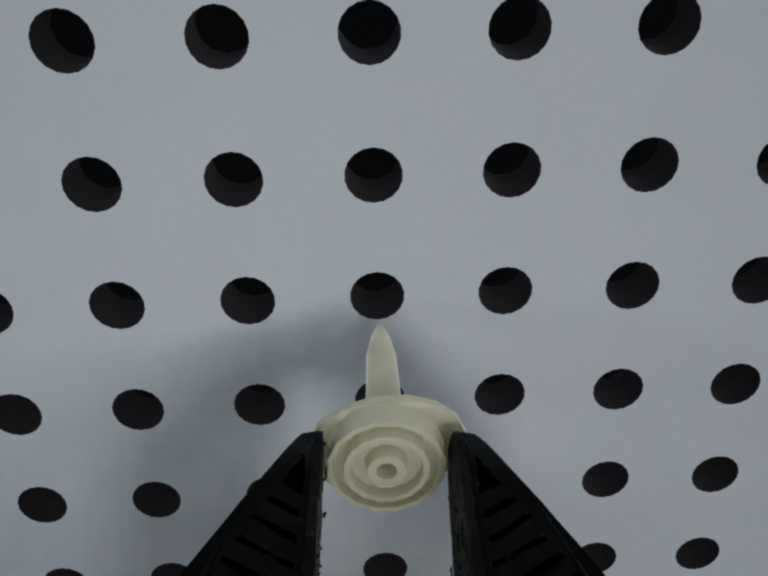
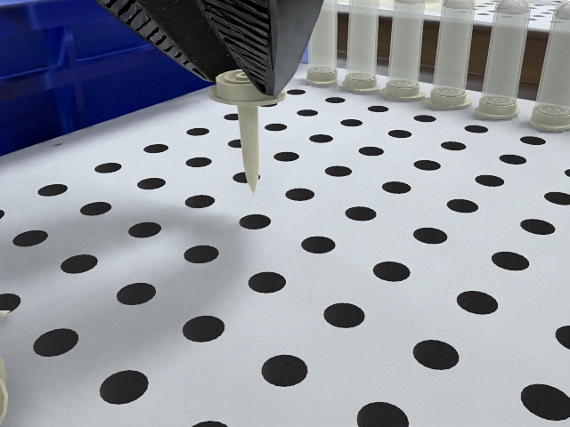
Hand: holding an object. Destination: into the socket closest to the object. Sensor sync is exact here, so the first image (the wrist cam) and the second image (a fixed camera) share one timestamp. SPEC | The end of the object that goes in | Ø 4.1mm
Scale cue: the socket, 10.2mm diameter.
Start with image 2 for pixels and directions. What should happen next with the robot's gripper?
It's lined up and straight, so slide it straight in.

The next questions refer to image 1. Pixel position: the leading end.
(379, 321)

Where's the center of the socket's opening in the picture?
(377, 296)

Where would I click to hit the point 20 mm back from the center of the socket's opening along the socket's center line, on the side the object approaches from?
(381, 354)

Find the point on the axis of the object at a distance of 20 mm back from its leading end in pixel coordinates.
(382, 390)

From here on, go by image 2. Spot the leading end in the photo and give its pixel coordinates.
(253, 196)

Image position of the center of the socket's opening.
(254, 221)

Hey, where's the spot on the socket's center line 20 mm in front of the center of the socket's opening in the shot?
(252, 163)

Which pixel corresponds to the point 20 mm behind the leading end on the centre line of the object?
(249, 136)

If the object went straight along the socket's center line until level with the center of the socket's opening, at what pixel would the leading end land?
(254, 222)

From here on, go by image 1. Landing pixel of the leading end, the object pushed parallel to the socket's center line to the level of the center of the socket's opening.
(377, 297)
